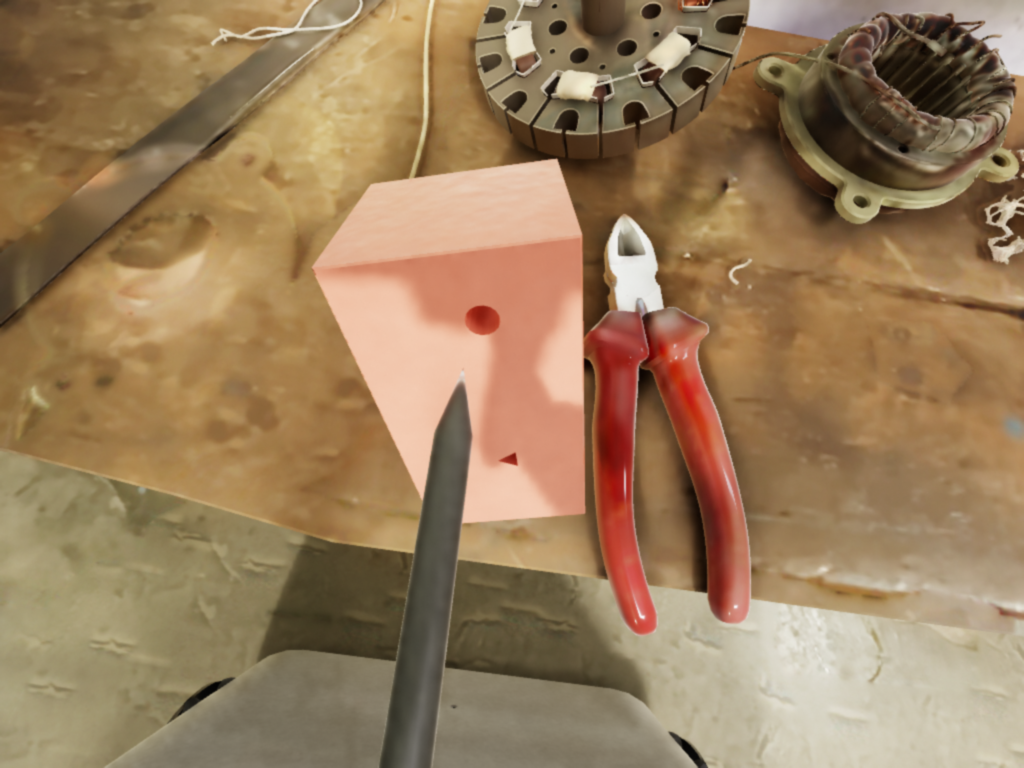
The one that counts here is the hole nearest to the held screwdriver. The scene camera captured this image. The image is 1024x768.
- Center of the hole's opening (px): x=482, y=320
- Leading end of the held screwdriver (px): x=463, y=367
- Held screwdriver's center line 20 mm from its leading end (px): x=446, y=487
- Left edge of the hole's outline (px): x=464, y=318
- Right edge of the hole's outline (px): x=500, y=322
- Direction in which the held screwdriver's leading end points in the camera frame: [0.07, -0.89, 0.45]
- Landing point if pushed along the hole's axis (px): x=468, y=315
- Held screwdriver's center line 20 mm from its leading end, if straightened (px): x=452, y=465

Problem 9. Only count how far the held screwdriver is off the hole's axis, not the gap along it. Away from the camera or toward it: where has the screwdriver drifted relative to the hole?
Toward it

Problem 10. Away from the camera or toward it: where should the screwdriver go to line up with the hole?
Away from it

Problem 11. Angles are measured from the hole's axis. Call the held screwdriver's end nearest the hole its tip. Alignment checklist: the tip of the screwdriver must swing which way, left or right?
left

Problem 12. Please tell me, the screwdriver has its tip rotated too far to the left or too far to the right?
Too far to the right.

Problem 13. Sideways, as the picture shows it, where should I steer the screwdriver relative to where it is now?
Further right

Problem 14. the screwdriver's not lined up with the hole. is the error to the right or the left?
to the left

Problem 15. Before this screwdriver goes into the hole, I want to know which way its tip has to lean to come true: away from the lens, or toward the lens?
Away from the lens

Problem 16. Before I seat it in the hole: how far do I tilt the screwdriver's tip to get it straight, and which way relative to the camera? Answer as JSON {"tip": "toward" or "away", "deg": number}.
{"tip": "away", "deg": 21}
